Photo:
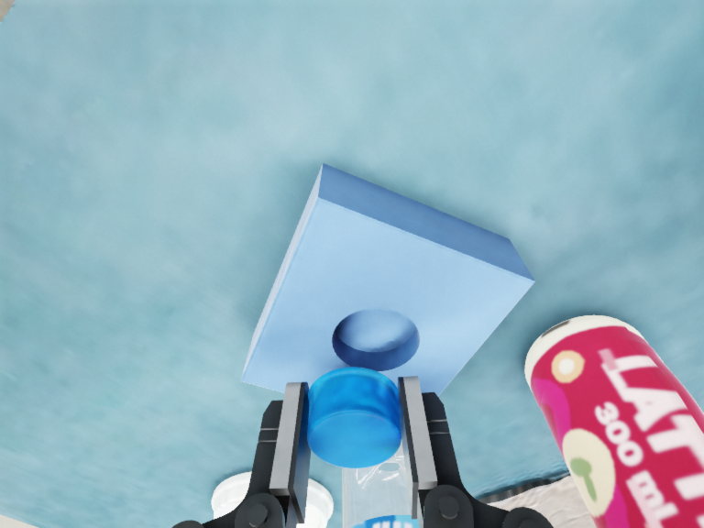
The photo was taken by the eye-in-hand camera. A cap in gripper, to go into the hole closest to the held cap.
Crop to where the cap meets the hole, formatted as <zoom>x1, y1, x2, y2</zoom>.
<zoom>220, 250, 470, 500</zoom>
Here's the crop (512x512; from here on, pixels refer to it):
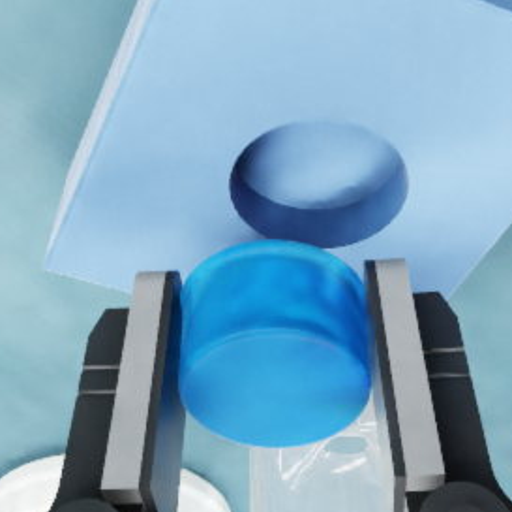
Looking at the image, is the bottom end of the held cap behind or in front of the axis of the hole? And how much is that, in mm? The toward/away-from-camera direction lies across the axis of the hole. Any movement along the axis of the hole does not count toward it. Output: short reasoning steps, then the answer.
Leading end at (273, 303), hole at (318, 188)
Gap along the axis ≈ 20.8 mm
Pushed straight in, it lands at (273, 213)
Its miss has a component of 24.4 px away from the viewer
Scale that way ≈ 3.75 px/mm
Offset = 24.4 / 3.75 = 6.5 mm
Answer: Behind, 6.5 mm
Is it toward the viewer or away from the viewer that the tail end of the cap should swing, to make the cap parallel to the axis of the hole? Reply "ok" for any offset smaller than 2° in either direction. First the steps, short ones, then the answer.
If it were straight, the cap would be seen about 52° from end-on
It's seen about 51° from end-on
Its tail end leans 52 - 51 = 1° toward the viewer, so its leading end points away from the viewer
Answer: ok
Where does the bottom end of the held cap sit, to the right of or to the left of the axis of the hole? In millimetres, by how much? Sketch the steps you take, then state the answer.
Leading end at (273, 303), hole at (318, 188)
Gap along the axis ≈ 20.8 mm
Pushed straight in, it lands at (273, 213)
Its miss has a component of 46.6 px to the left
Scale that way ≈ 5.24 px/mm
Offset = 46.6 / 5.24 = 8.9 mm
Answer: Left, 8.9 mm
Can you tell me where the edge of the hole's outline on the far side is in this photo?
(319, 249)
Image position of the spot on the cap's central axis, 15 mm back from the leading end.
(275, 380)
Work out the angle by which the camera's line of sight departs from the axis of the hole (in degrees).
45°
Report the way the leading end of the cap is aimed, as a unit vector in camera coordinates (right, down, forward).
[-0.01, -0.54, 0.84]
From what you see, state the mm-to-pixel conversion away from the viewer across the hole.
3.8
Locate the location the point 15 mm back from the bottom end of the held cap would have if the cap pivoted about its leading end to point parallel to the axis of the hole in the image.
(274, 382)
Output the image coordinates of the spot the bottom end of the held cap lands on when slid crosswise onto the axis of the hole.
(325, 276)
